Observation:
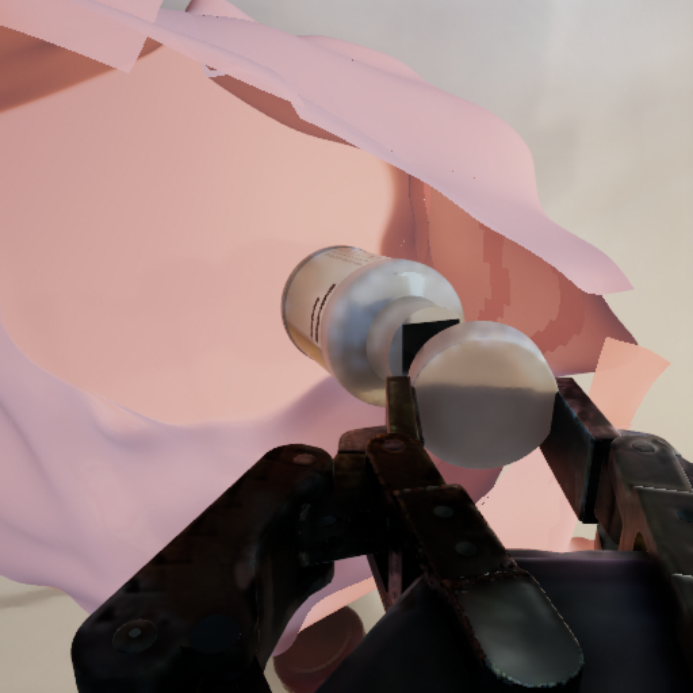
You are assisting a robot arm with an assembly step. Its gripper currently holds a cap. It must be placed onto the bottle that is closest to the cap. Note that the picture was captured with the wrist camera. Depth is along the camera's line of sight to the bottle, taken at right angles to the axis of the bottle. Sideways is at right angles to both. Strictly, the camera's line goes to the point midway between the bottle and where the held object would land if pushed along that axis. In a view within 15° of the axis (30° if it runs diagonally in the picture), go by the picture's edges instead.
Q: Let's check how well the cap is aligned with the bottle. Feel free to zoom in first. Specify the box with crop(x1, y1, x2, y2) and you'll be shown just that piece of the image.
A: crop(360, 250, 620, 510)
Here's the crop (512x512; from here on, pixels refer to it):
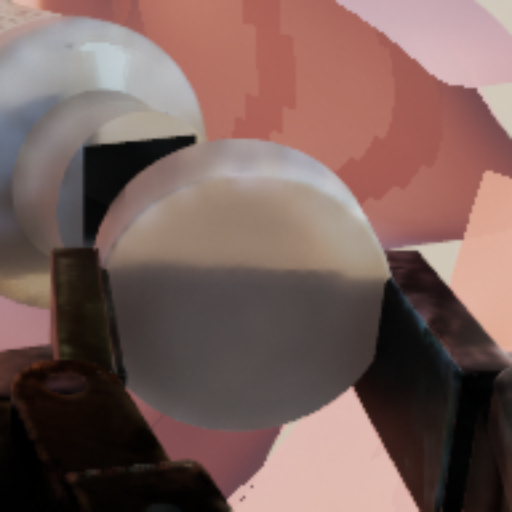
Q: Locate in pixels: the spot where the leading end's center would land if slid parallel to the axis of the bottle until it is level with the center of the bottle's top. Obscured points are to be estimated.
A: (120, 209)
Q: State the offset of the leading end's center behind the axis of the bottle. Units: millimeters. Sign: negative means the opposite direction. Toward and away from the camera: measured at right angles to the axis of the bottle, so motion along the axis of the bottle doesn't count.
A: -2.7
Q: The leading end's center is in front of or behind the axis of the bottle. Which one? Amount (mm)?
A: In front, 2.7 mm
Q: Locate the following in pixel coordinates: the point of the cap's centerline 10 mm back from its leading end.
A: (239, 301)
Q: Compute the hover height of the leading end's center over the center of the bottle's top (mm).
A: 32.6 mm
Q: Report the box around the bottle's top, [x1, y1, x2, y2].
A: [58, 110, 219, 289]
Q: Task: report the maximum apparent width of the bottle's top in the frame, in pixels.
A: 183 px
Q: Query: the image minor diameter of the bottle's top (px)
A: 153 px
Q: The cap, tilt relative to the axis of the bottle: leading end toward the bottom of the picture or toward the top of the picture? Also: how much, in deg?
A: Up, 20 degrees
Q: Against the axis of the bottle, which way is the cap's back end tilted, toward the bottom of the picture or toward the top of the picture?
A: Down
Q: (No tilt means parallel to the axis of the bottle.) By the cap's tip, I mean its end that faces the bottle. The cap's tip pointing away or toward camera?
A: away
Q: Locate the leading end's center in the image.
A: (230, 267)
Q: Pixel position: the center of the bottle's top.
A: (140, 201)
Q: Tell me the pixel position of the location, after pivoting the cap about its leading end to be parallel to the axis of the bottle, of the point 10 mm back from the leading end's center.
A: (272, 289)
